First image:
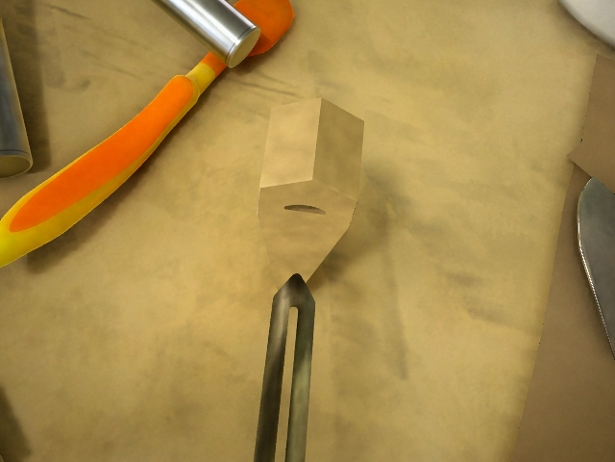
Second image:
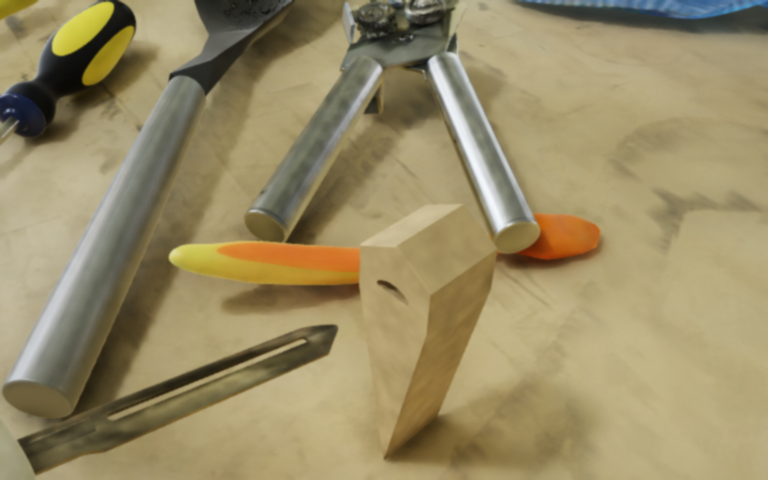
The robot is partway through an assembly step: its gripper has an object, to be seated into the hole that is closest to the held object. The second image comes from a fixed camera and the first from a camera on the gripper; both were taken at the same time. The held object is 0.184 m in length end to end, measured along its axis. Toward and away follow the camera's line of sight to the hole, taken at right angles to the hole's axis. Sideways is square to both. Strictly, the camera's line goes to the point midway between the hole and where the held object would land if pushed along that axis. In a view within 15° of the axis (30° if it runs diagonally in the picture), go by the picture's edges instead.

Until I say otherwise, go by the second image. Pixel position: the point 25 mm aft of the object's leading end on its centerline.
(246, 367)

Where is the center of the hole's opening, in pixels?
(392, 290)

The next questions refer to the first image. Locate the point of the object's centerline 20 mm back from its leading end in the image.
(288, 348)

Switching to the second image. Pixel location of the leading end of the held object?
(337, 327)

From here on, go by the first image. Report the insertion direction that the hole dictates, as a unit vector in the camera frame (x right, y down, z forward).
[0.10, -0.88, 0.47]

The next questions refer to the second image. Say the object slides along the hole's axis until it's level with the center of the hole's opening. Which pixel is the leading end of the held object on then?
(392, 290)

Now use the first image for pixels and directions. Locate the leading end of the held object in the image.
(297, 274)

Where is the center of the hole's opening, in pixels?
(305, 208)

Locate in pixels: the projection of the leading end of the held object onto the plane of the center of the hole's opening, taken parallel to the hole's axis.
(304, 209)

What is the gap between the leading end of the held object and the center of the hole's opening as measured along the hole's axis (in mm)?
17.5 mm

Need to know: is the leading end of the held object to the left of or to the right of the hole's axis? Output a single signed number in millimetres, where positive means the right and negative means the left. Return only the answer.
-0.2

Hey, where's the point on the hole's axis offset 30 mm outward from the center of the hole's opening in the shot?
(292, 324)

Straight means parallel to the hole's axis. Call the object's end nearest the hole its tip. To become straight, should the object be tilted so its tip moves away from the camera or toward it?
It should be tilted so its tip moves toward the camera.

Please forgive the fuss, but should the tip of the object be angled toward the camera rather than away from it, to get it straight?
Yes

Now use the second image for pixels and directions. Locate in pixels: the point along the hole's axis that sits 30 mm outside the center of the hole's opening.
(294, 355)

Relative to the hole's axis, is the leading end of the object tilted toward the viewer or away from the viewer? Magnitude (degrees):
away, 10.0°

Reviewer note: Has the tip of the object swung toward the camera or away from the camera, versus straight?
The tip has swung 10.0° away from the camera.
